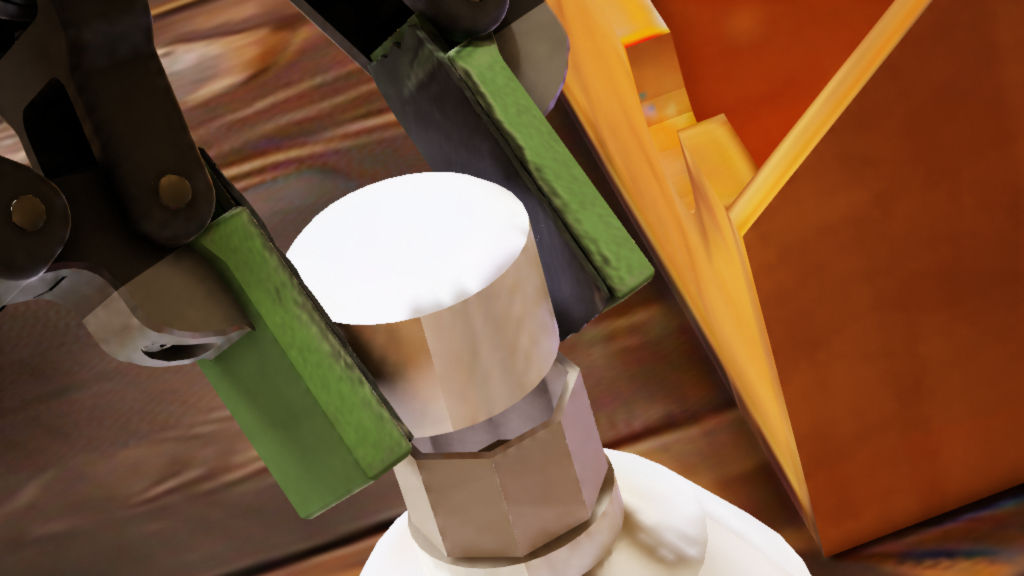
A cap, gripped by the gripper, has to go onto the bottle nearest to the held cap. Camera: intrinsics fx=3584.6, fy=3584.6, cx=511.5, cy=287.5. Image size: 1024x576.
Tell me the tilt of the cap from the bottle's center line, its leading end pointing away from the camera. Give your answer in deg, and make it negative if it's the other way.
-1
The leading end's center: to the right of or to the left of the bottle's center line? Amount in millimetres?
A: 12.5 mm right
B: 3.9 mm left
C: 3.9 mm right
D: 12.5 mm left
B
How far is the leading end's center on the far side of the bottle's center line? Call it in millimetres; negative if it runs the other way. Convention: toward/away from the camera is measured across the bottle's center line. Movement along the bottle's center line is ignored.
1.6
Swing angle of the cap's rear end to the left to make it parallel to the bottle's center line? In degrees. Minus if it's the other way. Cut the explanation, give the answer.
2
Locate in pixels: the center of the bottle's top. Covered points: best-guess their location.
[479, 395]
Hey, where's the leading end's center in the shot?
[437, 361]
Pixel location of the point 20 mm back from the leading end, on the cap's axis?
[401, 238]
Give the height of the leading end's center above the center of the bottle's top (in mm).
6.2 mm
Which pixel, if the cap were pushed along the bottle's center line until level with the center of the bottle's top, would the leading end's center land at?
[449, 397]
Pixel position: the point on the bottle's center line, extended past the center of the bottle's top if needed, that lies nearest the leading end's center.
[467, 359]
